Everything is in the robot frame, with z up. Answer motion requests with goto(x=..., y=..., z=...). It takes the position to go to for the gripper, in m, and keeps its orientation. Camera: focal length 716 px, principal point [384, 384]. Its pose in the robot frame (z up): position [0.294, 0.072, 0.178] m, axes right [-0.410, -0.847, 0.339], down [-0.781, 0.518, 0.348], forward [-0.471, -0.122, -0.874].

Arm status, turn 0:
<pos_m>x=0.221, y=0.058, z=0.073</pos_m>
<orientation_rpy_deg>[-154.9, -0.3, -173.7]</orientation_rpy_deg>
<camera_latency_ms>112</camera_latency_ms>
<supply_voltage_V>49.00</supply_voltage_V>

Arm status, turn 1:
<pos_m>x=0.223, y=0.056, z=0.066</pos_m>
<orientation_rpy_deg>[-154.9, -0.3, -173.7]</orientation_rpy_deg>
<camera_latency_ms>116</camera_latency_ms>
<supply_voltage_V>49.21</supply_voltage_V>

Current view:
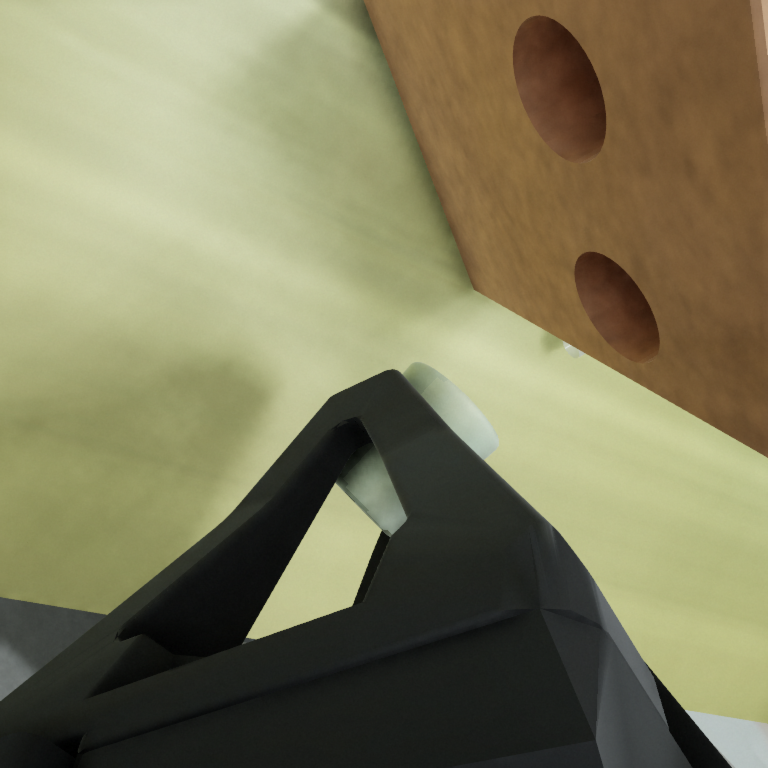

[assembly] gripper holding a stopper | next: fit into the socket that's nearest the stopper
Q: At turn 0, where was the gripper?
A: x=0.221, y=0.058, z=0.073
